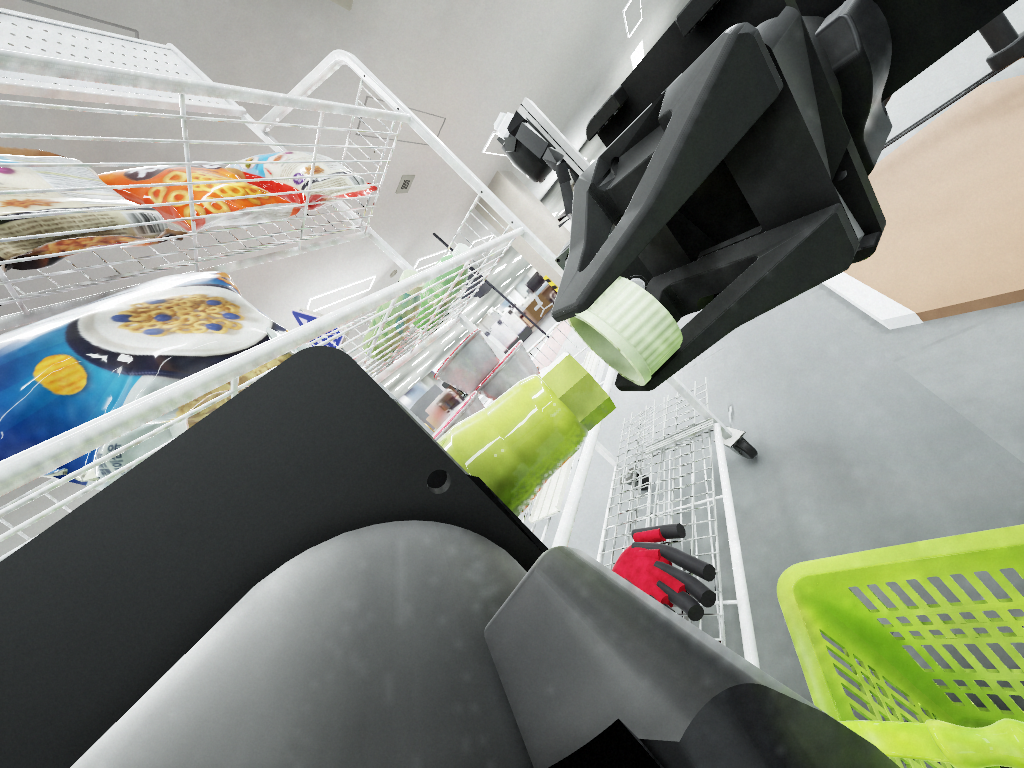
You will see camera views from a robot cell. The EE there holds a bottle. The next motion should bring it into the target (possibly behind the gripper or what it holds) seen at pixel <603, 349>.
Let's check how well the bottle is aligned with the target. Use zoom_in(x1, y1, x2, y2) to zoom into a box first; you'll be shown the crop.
zoom_in(470, 270, 720, 520)
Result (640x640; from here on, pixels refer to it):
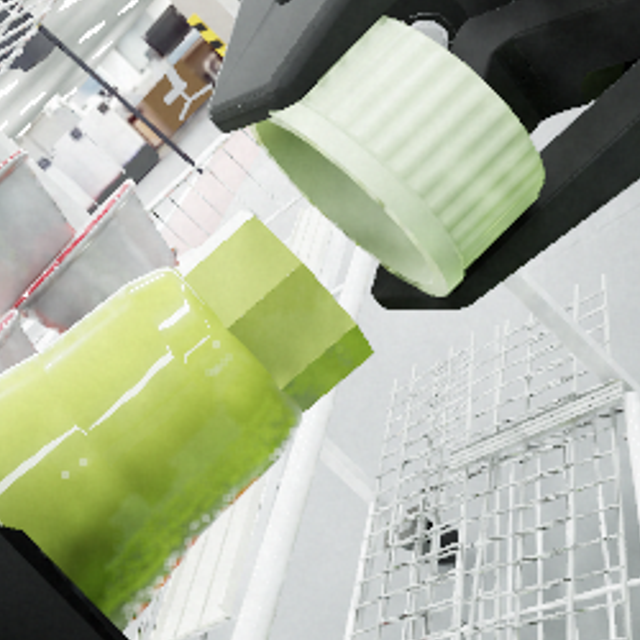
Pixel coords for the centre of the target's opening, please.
(342, 202)
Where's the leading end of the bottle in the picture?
(305, 278)
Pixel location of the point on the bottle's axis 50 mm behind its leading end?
(41, 510)
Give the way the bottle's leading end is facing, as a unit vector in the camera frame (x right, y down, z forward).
[0.74, -0.67, -0.10]
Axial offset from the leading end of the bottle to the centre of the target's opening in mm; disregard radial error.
8 mm
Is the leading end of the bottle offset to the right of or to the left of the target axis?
Right
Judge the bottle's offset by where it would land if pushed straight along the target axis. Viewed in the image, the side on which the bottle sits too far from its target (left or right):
Right
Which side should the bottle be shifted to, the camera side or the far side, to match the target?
The camera side, 15 mm.
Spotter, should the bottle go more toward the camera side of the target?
Yes
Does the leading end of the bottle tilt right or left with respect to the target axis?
Right
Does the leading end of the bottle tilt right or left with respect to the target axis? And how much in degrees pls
Right, 4°
